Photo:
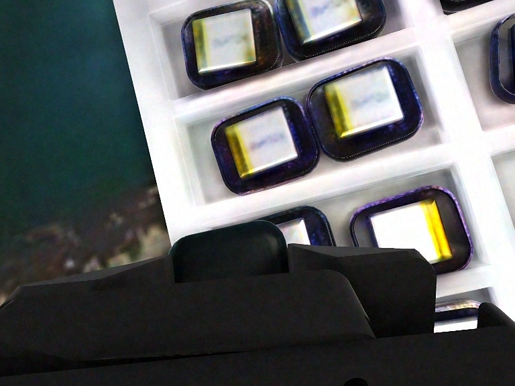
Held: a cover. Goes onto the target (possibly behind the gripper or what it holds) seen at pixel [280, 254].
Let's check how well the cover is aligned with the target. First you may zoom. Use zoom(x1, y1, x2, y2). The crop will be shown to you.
zoom(160, 160, 380, 380)
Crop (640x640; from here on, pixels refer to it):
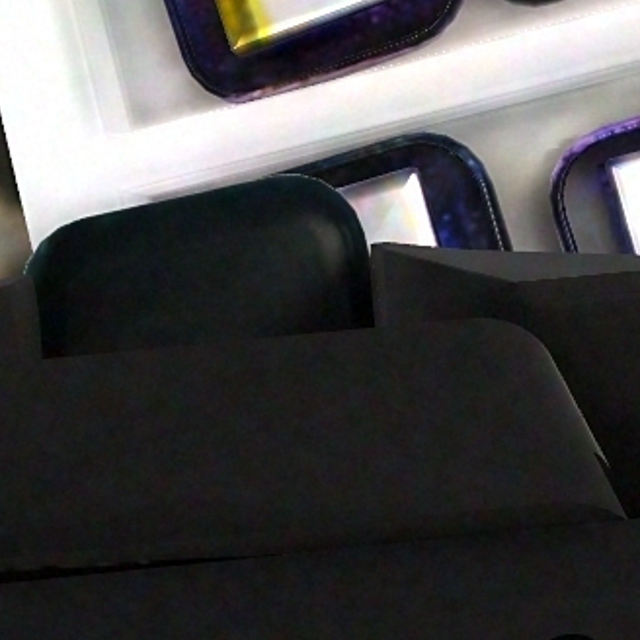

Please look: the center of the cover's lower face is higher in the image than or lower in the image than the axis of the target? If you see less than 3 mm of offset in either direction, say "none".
lower

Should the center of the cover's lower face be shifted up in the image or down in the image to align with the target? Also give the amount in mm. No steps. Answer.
up, 6.0 mm

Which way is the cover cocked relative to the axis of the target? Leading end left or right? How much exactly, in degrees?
left, 12°

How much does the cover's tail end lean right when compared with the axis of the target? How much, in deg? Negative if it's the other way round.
12

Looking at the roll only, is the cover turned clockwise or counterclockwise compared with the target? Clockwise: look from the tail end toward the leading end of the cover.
clockwise

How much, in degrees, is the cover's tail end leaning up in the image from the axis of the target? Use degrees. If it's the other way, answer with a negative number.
5

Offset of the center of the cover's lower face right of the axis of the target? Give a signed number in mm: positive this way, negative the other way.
-13.8

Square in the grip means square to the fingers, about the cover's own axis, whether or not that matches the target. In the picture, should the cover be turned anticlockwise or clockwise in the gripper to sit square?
clockwise

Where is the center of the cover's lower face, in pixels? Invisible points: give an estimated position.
x=208, y=340

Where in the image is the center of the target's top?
x=349, y=275

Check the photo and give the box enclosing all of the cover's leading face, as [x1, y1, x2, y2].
[6, 158, 414, 530]

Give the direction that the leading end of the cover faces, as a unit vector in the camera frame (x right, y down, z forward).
[-0.02, 0.15, 0.99]

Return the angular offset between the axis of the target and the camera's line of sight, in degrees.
10°

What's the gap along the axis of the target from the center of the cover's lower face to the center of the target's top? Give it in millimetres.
Unclear when looking along the axis: about 20 to 42 mm. A look from the side would help.

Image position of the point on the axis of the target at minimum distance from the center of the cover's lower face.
x=312, y=296

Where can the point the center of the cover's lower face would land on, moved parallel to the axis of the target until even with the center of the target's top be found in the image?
x=261, y=313
